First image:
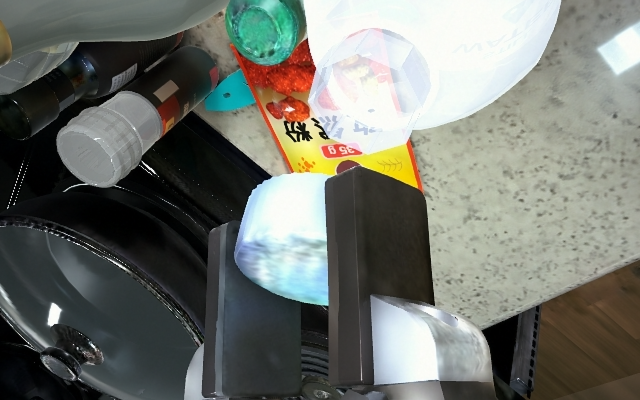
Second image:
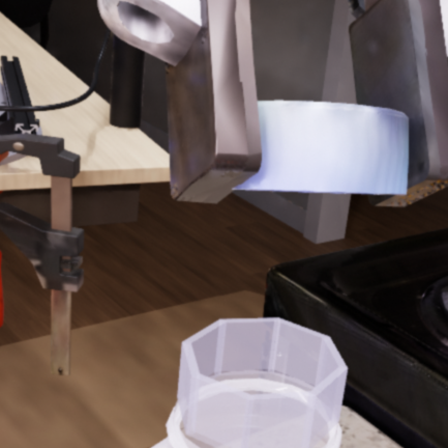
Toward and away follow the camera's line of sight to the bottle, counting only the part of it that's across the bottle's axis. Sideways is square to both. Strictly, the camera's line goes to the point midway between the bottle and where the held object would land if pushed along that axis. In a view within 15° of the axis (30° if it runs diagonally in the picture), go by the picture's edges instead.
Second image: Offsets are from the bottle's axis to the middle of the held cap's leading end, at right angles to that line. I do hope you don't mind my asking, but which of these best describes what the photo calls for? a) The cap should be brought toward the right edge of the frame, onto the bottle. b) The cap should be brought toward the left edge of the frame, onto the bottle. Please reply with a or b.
b
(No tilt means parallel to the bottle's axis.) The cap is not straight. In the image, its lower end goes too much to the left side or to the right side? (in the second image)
right
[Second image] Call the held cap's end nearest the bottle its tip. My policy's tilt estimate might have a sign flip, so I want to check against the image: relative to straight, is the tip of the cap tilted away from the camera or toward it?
The tip is tilted toward the camera.
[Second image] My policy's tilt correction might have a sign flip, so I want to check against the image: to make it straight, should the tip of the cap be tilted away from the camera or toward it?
The tip should be tilted away from the camera.
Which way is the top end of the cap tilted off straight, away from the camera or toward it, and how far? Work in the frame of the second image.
Away from the camera, 19 degrees
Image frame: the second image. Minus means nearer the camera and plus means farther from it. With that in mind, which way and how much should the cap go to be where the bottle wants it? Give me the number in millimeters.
-14 mm
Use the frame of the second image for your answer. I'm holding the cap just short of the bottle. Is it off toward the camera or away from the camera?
It's off away from the camera.
